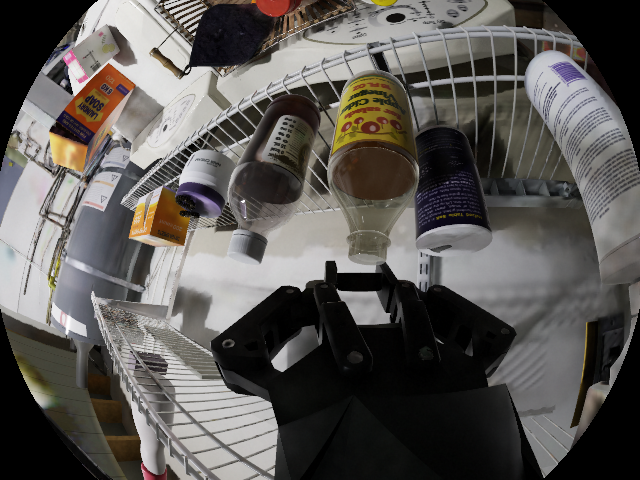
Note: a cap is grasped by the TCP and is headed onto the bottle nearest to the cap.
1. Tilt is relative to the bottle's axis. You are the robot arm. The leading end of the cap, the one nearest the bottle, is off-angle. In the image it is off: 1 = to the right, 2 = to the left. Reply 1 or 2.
2
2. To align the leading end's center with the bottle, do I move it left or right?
right
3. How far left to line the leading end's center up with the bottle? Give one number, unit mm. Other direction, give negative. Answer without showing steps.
-4
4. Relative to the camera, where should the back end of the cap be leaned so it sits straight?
Toward the camera
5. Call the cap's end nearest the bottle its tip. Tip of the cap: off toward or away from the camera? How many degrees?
Toward, 12.3°
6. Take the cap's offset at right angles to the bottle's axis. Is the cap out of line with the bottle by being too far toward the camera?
No
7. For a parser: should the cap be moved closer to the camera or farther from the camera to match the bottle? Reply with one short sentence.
It should be moved closer to the camera.
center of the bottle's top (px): (366, 260)
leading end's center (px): (359, 273)
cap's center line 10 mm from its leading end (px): (359, 288)
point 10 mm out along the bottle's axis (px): (365, 275)
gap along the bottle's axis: 6 mm
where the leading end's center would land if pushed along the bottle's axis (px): (360, 264)
